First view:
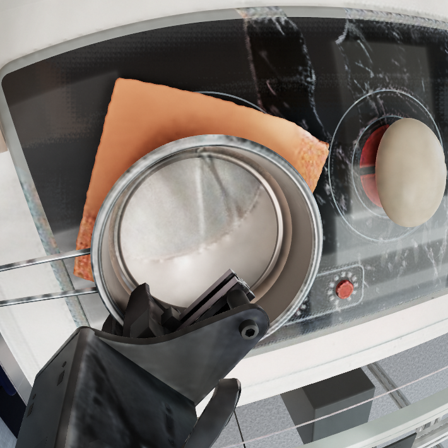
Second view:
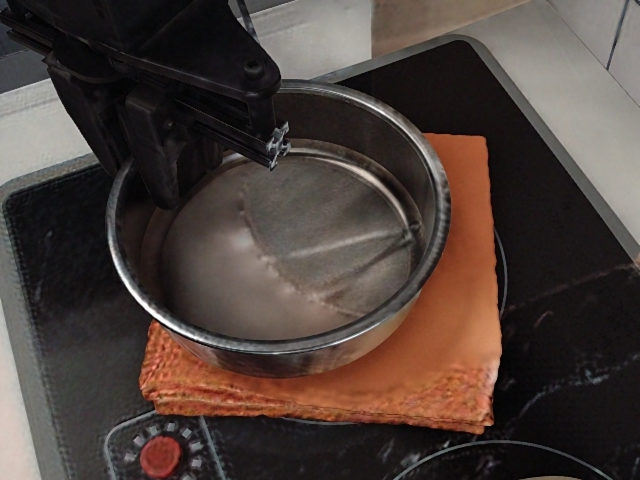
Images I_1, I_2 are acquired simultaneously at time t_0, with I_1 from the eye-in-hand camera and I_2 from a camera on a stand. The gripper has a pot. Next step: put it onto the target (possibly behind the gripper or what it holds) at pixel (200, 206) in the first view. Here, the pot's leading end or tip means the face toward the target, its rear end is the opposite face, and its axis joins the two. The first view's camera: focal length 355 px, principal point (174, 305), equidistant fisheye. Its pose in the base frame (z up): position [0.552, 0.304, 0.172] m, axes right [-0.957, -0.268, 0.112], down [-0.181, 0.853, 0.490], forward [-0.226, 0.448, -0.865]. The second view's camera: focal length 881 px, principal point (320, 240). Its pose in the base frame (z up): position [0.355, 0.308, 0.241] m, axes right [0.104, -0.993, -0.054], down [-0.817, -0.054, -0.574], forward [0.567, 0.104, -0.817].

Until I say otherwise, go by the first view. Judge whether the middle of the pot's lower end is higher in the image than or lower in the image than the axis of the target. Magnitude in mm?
lower, 14.8 mm
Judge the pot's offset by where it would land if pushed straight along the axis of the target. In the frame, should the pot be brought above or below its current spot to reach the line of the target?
Above
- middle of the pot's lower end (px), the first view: (201, 237)
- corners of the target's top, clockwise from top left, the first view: (116, 67), (332, 140), (261, 320), (69, 283)
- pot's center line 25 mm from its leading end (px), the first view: (212, 255)
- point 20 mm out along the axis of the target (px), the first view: (209, 217)
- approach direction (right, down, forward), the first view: [-0.11, -0.49, 0.86]
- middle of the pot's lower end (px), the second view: (284, 256)
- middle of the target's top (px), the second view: (331, 252)
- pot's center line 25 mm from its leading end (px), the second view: (278, 208)
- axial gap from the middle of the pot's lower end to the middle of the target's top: 2.4 mm
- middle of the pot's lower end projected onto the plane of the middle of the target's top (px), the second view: (285, 261)
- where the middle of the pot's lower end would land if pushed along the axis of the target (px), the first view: (200, 235)
